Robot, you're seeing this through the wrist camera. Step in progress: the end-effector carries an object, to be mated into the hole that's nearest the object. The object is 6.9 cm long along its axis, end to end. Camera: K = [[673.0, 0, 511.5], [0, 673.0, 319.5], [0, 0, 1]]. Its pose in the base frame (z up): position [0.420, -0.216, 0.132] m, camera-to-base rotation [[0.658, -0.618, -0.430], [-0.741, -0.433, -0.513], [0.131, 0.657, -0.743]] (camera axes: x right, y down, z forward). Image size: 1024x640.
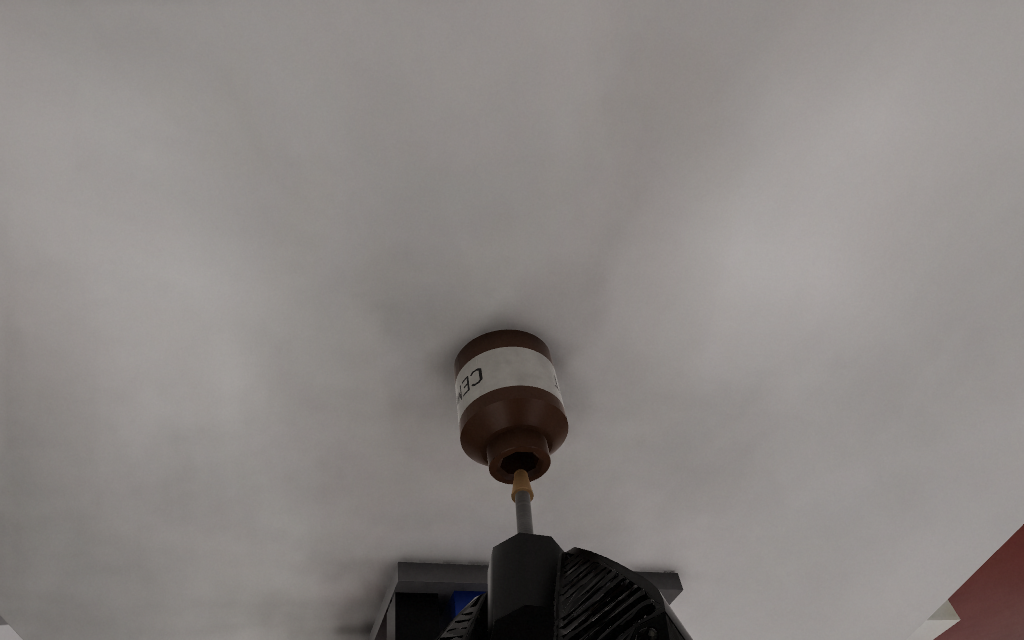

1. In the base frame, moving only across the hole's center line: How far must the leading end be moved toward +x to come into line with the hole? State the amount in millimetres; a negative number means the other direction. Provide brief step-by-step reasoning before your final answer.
Move to the right ≈ 0.2 mm, along [0.74, -0.67, 0.00]
Move further from the camera ≈ 0.4 mm, along [-0.67, -0.74, 0.00]
x: 0.2 × 0.74 + 0.4 × -0.67 = -0.1 mm
=> -0.1
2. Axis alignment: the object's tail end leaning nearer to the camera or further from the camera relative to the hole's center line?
Nearer
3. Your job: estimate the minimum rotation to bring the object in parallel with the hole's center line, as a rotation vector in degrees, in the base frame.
[16, -10, 0]
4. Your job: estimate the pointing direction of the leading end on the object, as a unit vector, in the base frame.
[-0.17, -0.27, -0.95]
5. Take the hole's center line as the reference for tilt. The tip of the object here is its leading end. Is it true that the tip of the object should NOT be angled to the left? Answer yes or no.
no
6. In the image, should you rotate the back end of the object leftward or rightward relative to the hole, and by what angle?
Rightward, 3°
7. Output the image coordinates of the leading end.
(520, 471)
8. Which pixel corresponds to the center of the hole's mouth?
(520, 466)
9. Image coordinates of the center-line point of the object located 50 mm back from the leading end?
(529, 580)
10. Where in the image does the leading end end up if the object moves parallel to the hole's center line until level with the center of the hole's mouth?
(519, 465)
